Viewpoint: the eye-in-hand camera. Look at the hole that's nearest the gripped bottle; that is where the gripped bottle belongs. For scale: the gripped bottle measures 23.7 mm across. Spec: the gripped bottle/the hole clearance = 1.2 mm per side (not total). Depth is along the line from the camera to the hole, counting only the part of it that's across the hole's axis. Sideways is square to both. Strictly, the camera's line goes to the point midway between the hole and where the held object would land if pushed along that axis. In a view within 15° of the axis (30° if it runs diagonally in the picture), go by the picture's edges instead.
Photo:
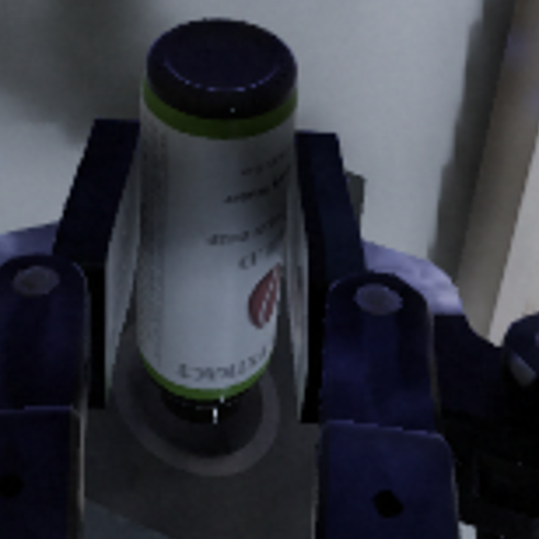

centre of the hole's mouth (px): x=196, y=386
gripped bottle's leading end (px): x=202, y=383
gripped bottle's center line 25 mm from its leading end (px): x=208, y=279
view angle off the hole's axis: 41 degrees
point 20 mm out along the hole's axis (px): x=235, y=313
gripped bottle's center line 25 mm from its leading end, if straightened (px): x=254, y=288
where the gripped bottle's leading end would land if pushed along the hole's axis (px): x=195, y=396
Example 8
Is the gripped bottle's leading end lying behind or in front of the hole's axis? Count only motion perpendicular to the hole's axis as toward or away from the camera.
in front
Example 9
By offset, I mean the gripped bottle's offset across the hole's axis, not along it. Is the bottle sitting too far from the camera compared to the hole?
No
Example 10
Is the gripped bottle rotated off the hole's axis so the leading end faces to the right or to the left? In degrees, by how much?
17 degrees right
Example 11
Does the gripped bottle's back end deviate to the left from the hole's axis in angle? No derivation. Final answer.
yes
